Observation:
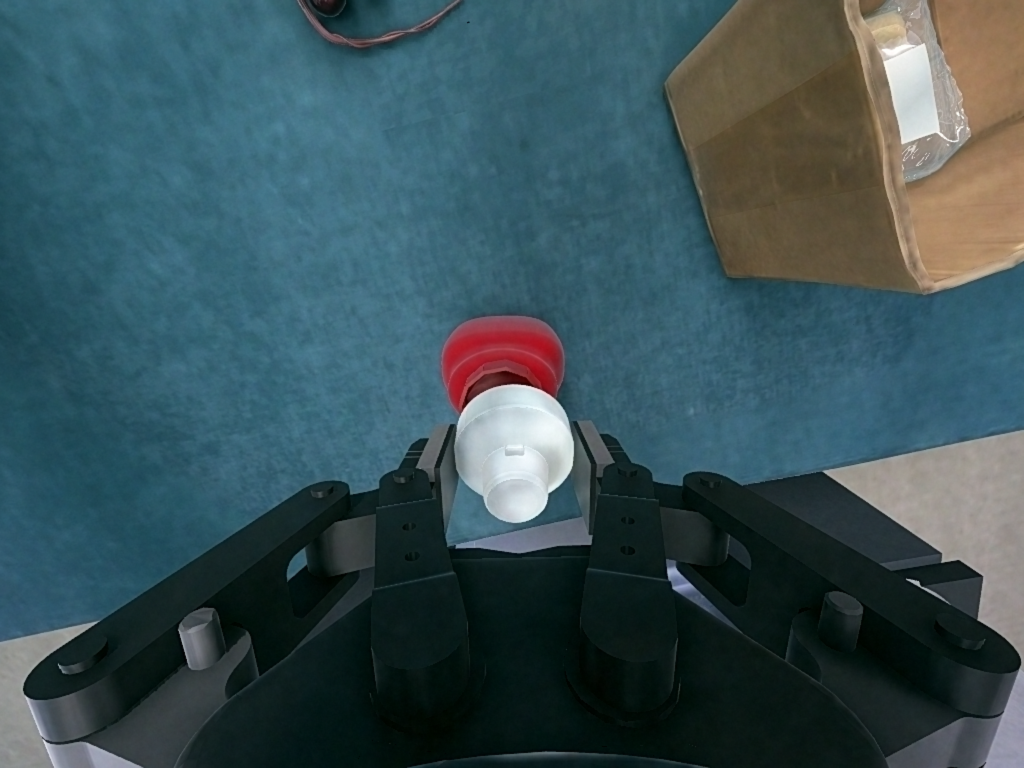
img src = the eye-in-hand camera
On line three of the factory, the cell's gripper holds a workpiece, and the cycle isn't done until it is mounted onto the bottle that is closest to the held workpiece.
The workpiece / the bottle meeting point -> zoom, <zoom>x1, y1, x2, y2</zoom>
<zoom>390, 320, 640, 570</zoom>
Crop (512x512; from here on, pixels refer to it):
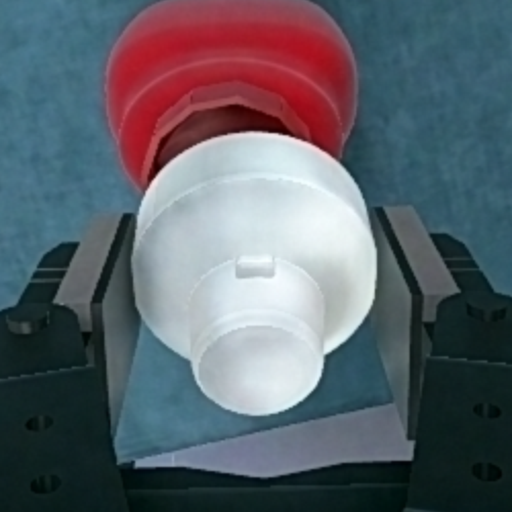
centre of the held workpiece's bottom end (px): (252, 231)
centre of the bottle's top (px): (230, 184)
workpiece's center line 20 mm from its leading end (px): (255, 303)
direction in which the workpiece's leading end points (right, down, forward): [-0.02, -0.48, 0.88]
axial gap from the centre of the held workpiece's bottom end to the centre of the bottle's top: 17.3 mm
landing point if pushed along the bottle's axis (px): (251, 197)
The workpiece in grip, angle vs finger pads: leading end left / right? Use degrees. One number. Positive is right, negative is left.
0
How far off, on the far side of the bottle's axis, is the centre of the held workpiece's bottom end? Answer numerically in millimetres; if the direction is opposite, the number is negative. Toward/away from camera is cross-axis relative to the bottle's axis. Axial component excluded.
2.9
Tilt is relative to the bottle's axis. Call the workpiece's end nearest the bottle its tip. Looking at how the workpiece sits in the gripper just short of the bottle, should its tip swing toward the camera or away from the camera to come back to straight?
Its tip should swing 12° away from the camera.
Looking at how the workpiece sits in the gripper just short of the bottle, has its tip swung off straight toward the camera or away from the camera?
Its tip has swung 12° toward the camera.
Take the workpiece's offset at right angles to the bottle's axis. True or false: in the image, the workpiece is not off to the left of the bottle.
True
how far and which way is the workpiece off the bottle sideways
3.9 mm right
